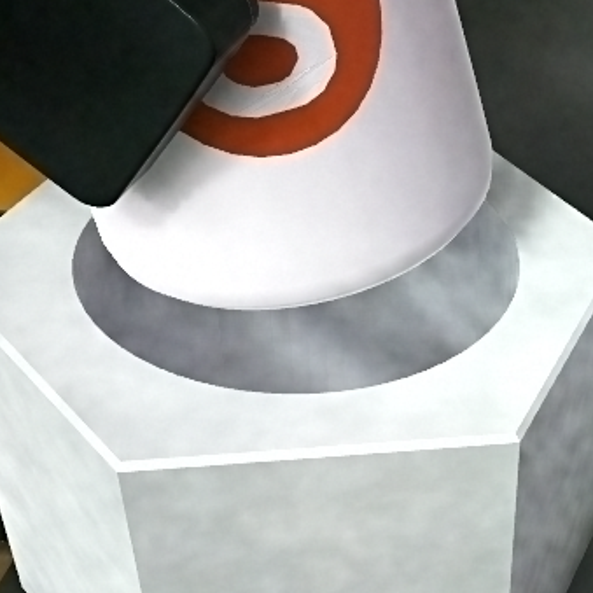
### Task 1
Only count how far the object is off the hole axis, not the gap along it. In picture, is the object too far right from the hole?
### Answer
Yes
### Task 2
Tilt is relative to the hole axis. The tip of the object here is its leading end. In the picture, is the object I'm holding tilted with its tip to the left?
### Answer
No
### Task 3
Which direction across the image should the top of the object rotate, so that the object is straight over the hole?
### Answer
Right
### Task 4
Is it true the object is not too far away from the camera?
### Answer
No
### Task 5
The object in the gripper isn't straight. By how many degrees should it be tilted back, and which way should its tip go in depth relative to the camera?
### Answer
3°, tip away from the camera
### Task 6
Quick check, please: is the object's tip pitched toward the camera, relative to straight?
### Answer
Yes
